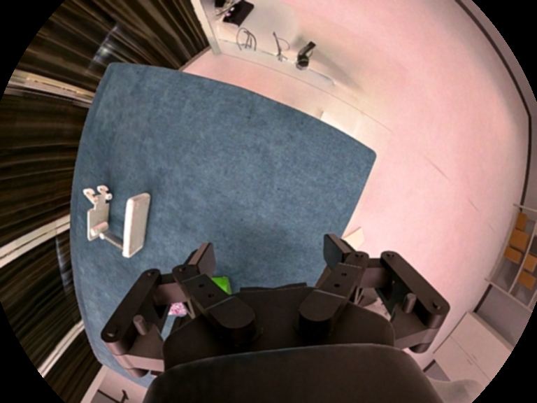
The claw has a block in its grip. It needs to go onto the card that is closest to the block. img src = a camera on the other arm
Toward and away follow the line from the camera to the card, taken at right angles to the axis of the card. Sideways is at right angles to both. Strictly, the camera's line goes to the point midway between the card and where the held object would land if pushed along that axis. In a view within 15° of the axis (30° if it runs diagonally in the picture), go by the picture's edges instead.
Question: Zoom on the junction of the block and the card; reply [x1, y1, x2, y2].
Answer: [150, 230, 260, 340]
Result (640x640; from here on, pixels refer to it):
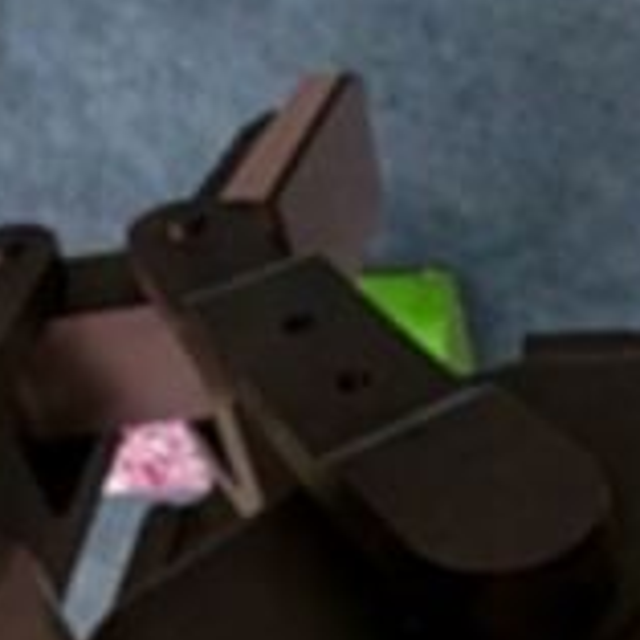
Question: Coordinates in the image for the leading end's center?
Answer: (379, 347)
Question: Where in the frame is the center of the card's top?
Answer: (393, 376)
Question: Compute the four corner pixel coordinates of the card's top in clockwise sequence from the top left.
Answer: (289, 273), (454, 272), (493, 465), (341, 464)
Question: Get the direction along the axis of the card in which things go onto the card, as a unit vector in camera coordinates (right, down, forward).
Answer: [-0.04, -0.20, 0.98]
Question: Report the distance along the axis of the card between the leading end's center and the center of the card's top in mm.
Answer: 10.0 mm
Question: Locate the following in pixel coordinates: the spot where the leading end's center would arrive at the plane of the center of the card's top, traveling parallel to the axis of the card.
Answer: (385, 329)
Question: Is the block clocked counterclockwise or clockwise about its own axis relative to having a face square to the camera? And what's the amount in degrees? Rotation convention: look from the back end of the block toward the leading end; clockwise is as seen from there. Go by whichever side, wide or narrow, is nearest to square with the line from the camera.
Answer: Counterclockwise, 21°
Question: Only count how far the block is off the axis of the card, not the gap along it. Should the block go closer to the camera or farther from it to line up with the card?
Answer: Farther
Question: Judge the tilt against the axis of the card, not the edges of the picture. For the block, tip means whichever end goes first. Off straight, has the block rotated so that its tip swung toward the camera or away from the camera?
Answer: Toward the camera
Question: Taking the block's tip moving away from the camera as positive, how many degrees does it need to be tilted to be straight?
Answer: 5°
